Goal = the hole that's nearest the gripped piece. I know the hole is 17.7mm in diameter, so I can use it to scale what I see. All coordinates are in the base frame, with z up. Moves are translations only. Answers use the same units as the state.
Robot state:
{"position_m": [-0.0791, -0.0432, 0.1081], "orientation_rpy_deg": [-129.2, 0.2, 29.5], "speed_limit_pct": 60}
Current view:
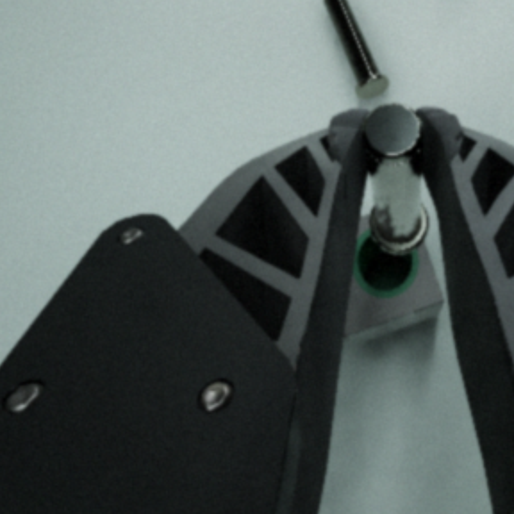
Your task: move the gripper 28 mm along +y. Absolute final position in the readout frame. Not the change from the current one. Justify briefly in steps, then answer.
Now at [-0.0791, -0.0432, 0.1081]
Move by [0.0000, 0.0280, 0.0000]
x: -0.0791 + 0.0000 = -0.0791
y: -0.0432 + 0.0280 = -0.0152
z: 0.1081 + 0.0000 = 0.1081
Answer: [-0.0791, -0.0152, 0.1081]
